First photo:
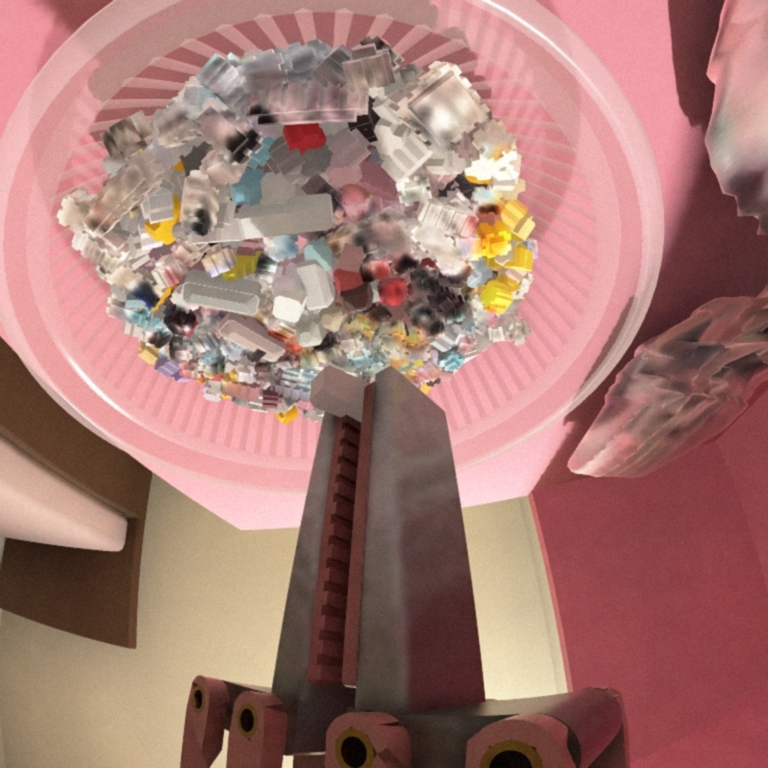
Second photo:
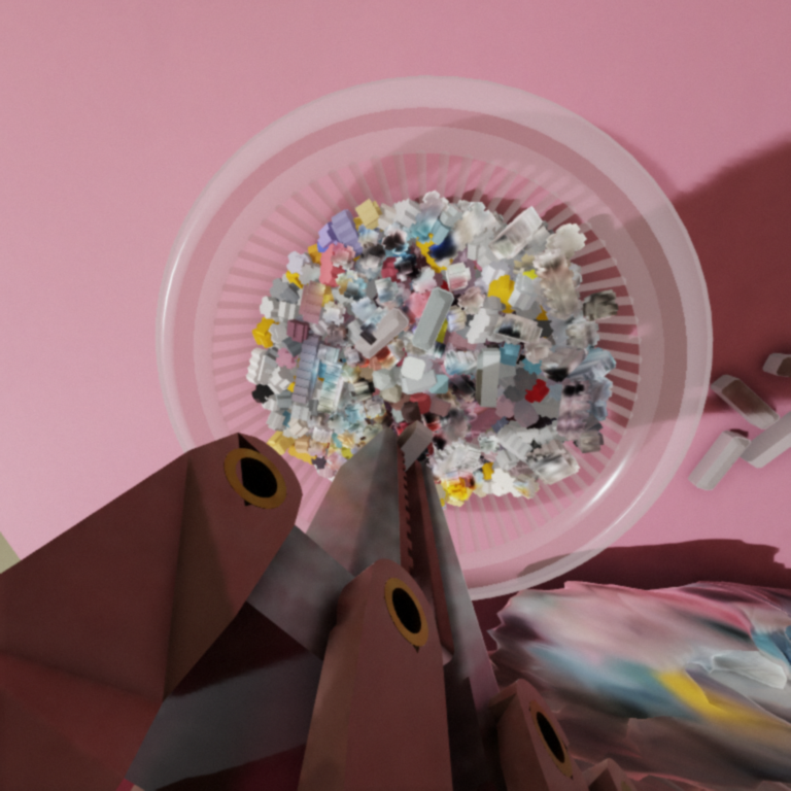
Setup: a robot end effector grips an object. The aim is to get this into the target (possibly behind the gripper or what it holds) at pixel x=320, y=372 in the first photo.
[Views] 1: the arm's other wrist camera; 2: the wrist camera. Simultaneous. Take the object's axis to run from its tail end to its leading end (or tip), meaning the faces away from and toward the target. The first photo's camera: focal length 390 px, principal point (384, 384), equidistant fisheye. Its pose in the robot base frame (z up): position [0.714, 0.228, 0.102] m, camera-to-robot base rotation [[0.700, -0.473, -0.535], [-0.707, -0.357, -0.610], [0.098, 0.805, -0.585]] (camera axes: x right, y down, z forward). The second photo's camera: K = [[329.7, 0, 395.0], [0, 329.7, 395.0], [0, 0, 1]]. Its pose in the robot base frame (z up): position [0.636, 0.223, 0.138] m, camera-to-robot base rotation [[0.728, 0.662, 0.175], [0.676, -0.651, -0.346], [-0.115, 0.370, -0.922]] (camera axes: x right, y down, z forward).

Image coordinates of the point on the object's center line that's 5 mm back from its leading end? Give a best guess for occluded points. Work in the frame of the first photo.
(357, 407)
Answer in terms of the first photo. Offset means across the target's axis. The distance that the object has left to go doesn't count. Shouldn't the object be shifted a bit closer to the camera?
Yes
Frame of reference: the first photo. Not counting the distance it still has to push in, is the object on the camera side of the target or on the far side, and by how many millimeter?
On the far side, 0.8 mm.
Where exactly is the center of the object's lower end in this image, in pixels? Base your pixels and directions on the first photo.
(357, 388)
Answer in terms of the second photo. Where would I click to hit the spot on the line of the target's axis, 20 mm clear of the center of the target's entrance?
(401, 452)
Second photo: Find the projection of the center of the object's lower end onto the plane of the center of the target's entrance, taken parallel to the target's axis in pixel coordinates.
(403, 440)
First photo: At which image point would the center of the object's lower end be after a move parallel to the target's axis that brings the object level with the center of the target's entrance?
(356, 373)
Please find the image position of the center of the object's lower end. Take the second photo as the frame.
(402, 447)
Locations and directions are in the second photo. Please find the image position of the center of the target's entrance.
(407, 417)
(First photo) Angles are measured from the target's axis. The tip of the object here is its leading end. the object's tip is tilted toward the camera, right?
no
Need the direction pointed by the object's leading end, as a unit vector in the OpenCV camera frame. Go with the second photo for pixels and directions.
[0.07, -0.31, 0.95]
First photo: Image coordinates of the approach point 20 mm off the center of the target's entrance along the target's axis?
(320, 454)
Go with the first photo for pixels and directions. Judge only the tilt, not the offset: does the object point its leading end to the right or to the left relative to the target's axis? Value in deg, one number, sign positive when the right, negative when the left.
4.0
